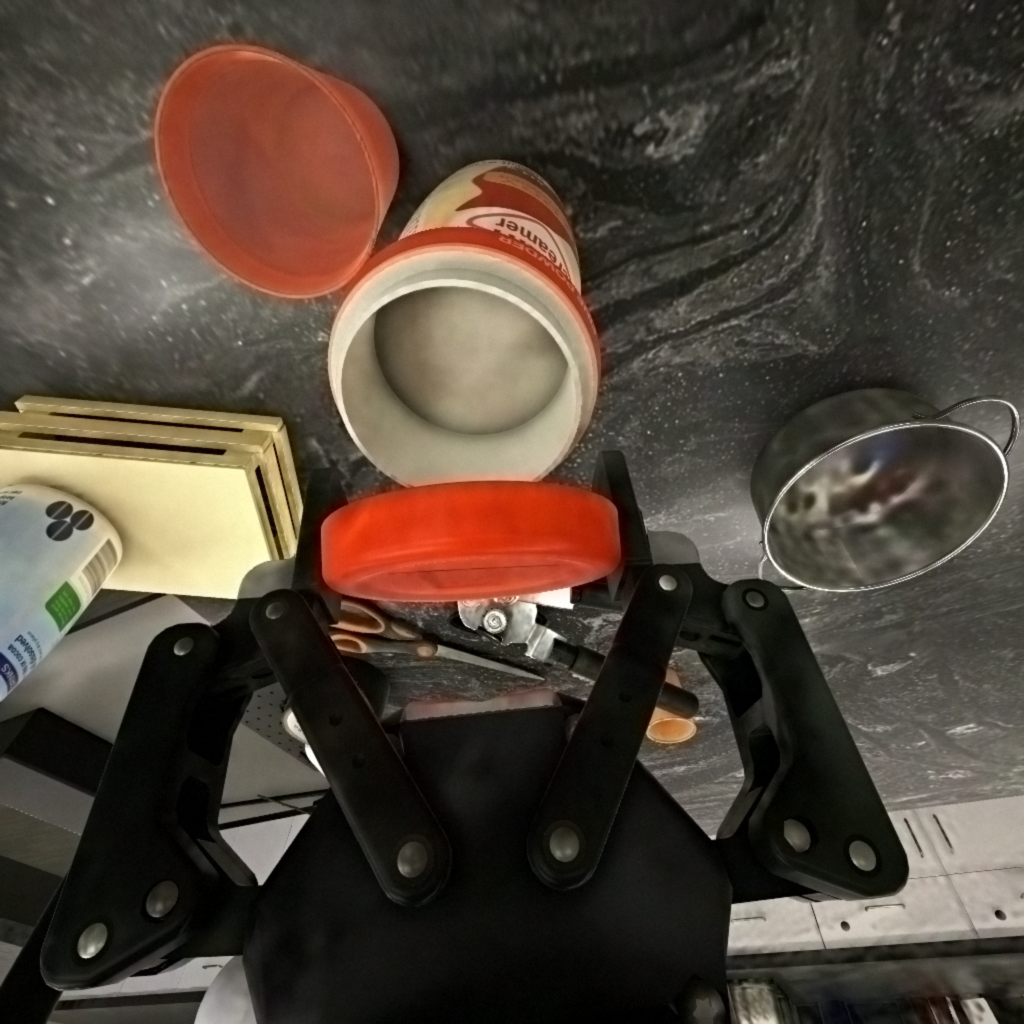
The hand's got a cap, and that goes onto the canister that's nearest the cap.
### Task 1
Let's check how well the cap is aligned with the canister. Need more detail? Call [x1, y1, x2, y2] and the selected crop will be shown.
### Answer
[120, 220, 710, 810]
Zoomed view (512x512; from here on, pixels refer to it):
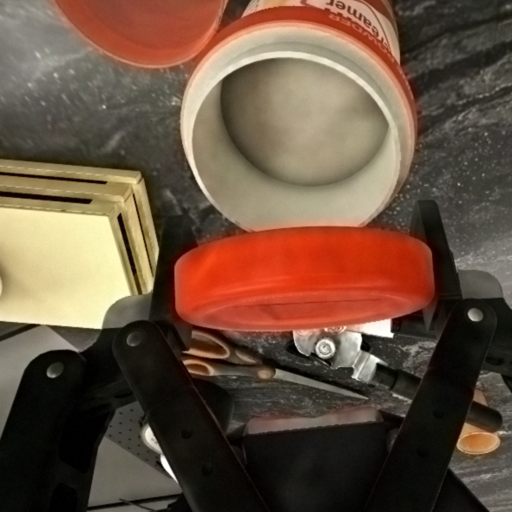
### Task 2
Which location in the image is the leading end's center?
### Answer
(306, 267)
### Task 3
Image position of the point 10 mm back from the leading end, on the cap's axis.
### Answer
(308, 300)
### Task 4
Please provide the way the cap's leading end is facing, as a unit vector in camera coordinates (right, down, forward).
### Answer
[-0.07, -0.96, 0.27]
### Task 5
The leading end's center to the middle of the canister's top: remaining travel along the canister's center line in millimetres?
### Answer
22 mm
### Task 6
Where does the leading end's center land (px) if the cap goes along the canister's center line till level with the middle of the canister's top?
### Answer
(312, 224)
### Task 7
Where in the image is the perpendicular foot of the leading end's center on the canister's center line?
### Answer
(284, 202)
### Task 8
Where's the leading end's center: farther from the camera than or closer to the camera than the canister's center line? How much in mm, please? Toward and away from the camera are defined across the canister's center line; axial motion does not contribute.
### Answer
22 mm farther
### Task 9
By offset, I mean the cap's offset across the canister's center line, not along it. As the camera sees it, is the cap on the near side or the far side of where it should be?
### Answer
the far side
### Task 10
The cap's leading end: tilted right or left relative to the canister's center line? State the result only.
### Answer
left
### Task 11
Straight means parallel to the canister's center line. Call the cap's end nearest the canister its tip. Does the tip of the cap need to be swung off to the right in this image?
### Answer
Yes.
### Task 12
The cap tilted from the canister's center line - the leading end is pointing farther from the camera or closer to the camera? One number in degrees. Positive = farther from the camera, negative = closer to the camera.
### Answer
-33
